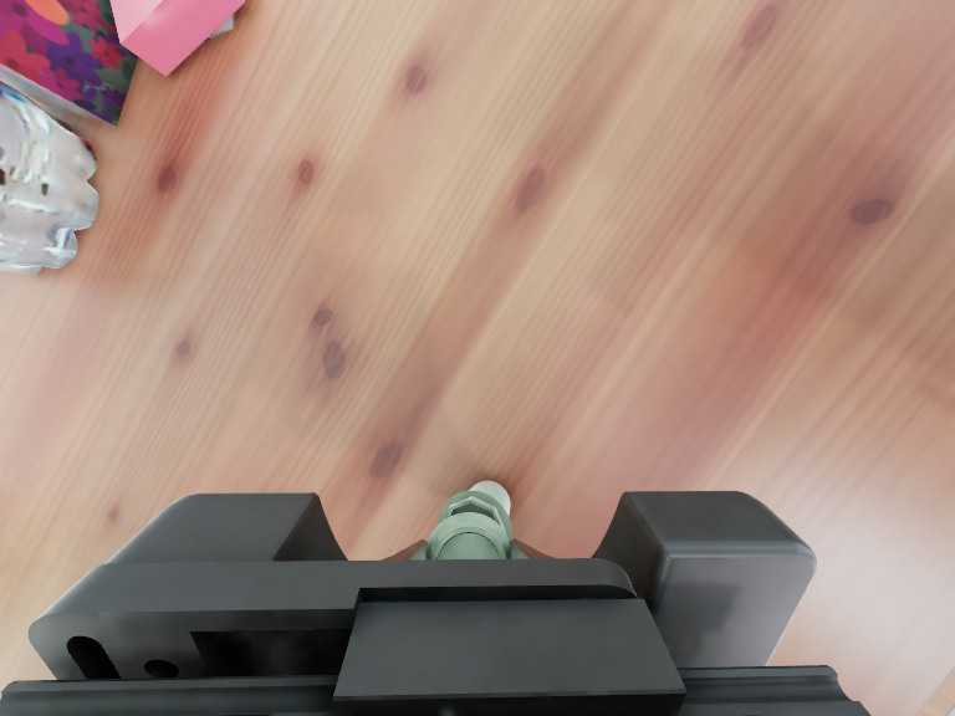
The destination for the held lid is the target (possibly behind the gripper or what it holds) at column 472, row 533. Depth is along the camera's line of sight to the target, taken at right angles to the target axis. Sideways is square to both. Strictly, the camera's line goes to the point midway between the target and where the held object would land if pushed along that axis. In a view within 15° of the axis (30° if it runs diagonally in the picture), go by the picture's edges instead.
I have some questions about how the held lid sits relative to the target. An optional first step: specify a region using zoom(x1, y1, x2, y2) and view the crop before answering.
zoom(410, 450, 590, 630)
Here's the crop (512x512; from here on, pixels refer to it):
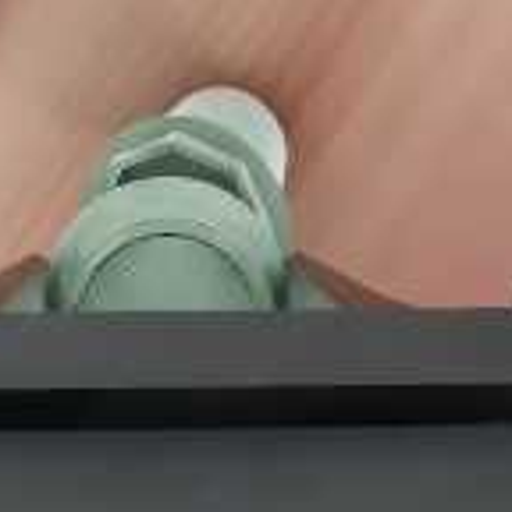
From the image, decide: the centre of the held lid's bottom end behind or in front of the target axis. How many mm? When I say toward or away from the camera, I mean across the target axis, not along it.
behind, 1.5 mm
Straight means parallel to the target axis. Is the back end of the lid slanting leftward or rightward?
It slants rightward.
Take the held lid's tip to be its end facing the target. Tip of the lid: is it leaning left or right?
Left.
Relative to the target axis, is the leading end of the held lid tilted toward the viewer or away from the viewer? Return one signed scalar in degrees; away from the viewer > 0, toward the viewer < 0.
+8
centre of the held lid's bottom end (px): (166, 301)
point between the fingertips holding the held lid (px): (161, 278)
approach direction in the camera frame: [0.24, 0.04, 0.97]
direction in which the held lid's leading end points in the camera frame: [-0.03, 0.05, 1.00]
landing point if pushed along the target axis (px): (189, 255)
